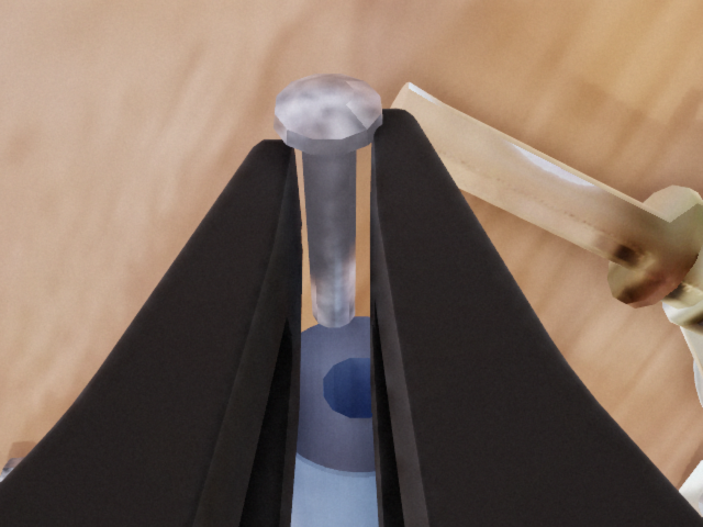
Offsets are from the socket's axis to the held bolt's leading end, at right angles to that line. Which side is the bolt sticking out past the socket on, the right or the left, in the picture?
left

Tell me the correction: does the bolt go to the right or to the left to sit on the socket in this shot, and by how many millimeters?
To the right, 2.8 millimeters

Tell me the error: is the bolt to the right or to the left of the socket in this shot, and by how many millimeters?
To the left, 2.8 millimeters

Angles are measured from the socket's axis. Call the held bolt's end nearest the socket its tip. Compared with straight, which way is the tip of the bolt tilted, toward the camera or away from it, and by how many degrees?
Away from the camera, 6.3°
